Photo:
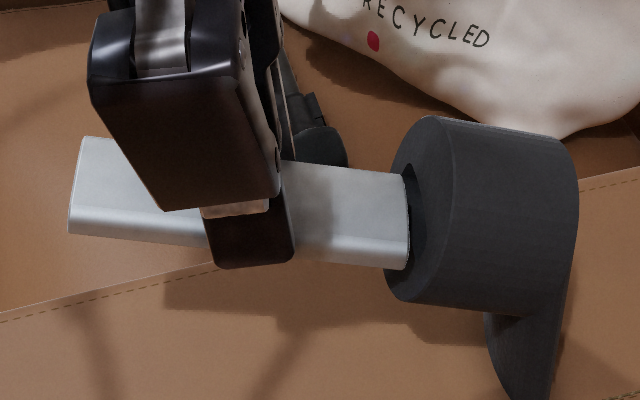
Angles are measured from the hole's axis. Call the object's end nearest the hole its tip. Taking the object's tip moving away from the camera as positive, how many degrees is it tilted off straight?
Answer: -9°

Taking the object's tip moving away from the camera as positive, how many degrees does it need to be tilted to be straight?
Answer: 9°

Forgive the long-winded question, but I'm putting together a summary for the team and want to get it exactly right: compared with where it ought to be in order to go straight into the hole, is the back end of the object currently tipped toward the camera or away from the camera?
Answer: Away

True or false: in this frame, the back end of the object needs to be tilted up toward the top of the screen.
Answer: True

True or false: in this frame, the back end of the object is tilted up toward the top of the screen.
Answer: False

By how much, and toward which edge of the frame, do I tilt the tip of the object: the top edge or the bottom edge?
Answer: 2° toward the bottom edge

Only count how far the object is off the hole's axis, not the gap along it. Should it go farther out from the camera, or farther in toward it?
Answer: Farther out from the camera, 3 mm.

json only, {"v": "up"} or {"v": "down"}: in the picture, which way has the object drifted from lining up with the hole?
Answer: {"v": "down"}

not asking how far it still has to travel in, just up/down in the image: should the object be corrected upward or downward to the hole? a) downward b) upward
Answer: b

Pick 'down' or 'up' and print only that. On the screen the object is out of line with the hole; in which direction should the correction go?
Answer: up
